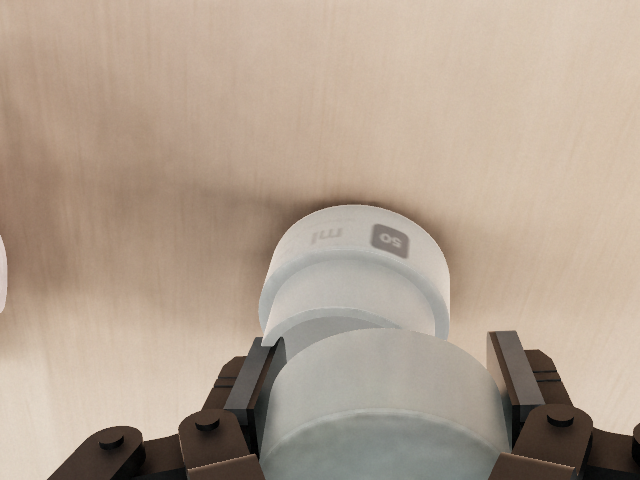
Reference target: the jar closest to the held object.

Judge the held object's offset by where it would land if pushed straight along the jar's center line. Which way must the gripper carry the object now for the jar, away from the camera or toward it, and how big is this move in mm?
Away from the camera, 4 mm.
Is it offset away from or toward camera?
Toward
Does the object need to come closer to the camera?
No.
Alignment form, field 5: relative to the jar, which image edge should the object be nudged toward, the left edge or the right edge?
Left edge
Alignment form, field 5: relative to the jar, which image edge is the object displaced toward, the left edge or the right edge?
Right edge
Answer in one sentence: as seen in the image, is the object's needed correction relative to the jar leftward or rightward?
Its needed correction is leftward.
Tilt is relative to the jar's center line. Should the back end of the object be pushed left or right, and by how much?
Left, 4°
